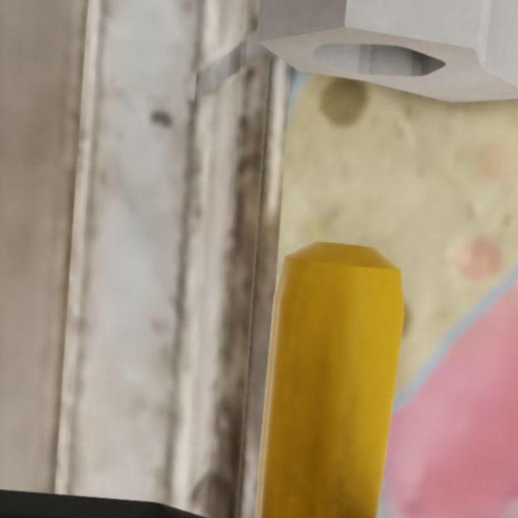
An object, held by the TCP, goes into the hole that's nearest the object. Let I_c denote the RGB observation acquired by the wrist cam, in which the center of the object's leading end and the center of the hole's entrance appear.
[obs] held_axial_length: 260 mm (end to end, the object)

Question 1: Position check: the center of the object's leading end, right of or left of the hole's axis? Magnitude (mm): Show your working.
Leading end at (344, 243), hole at (375, 61)
Gap along the axis ≈ 31.5 mm
Pushed straight in, it lands at (365, 49)
Its miss has a component of 11.3 px left
Scale that way ≈ 6.02 px/mm
Offset = 11.3 / 6.02 = 1.9 mm
Answer: 1.9 mm left
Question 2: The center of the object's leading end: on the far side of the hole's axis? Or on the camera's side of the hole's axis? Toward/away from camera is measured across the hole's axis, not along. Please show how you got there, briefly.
Leading end at (344, 243), hole at (375, 61)
Gap along the axis ≈ 31.5 mm
Pushed straight in, it lands at (365, 49)
Its miss has a component of 10.0 px towards the camera
Scale that way ≈ 1.41 px/mm
Offset = 10.0 / 1.41 = 7.1 mm
Answer: Camera's side
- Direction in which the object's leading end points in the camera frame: [0.11, -0.99, -0.02]
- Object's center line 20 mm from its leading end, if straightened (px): (331, 365)
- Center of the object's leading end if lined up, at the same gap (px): (356, 244)
